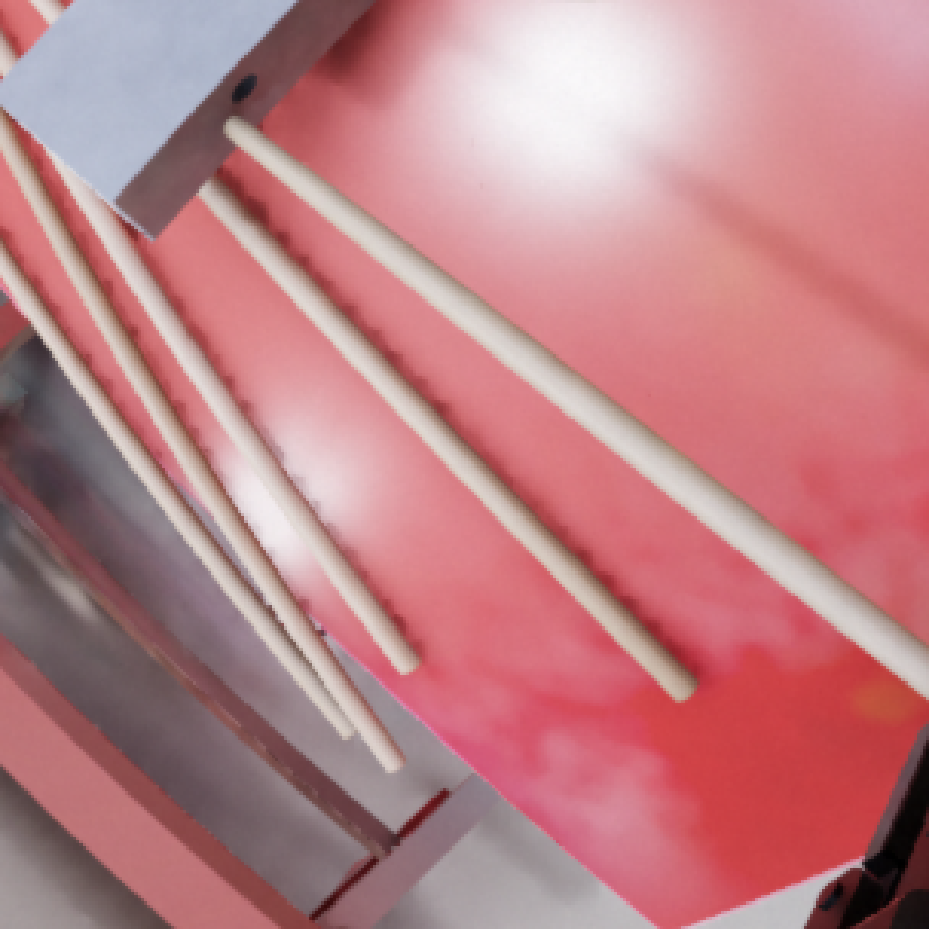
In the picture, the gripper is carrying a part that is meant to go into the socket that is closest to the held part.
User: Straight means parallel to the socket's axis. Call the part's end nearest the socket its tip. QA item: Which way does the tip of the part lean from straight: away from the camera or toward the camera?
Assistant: The tip leans 5° away from the camera.
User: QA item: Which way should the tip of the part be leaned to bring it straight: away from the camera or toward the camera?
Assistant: The tip should be leaned 5° toward the camera.
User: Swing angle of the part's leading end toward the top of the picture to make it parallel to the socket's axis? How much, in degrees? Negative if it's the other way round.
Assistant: 1
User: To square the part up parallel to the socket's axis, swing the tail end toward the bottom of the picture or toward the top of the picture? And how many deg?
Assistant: down, 1°
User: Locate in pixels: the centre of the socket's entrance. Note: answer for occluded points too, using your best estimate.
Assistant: (244, 88)
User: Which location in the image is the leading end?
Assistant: (230, 123)
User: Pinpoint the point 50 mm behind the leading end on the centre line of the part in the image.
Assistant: (430, 280)
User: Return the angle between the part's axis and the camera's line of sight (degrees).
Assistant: 60°
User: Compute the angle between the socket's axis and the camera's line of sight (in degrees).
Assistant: 65°
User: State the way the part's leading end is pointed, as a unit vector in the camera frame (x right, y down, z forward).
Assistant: [-0.78, -0.61, 0.12]
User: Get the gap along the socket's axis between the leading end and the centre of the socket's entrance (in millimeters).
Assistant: 2 mm
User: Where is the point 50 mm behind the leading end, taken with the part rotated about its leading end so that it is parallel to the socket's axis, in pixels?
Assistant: (432, 287)
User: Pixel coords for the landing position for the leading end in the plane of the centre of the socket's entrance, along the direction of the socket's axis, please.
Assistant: (222, 117)
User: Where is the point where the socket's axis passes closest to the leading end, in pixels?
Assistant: (252, 95)
